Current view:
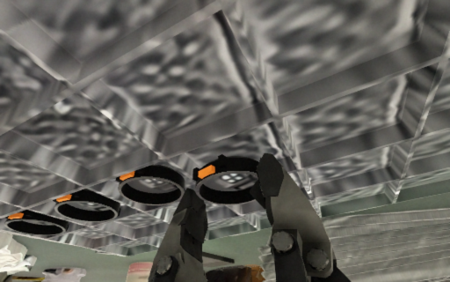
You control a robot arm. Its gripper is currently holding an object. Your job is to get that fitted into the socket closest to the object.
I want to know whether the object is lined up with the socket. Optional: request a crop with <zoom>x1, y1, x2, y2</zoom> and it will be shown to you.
<zoom>150, 20, 380, 250</zoom>
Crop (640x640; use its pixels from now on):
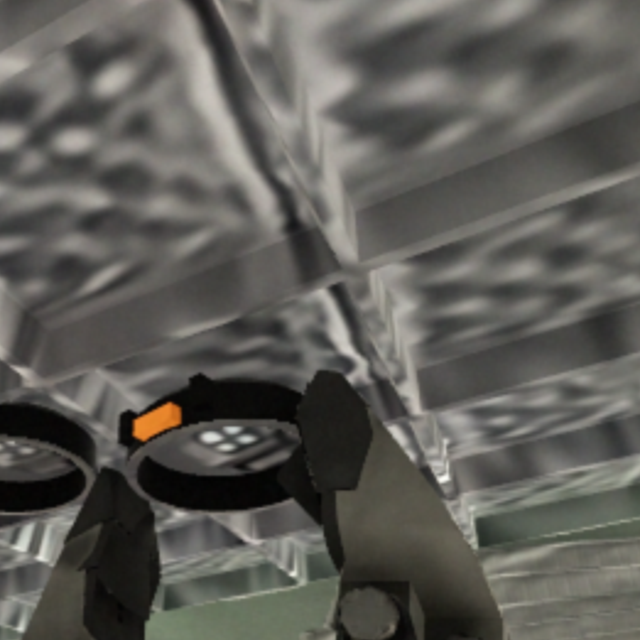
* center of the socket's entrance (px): [242, 400]
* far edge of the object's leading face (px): [232, 468]
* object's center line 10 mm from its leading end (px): [231, 466]
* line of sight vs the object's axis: 61°
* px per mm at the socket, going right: 4.3
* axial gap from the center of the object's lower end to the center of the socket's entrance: 3.4 mm
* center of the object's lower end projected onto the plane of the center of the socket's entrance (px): [226, 414]
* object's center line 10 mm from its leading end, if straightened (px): [231, 465]
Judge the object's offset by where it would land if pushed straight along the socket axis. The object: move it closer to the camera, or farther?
Closer
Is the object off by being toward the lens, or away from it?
Away from the lens, 5.5 mm.
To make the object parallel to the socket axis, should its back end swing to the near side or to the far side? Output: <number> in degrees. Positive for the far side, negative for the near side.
-1
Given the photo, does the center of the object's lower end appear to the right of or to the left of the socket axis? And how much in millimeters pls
3.9 mm left
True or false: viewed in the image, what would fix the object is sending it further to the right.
True
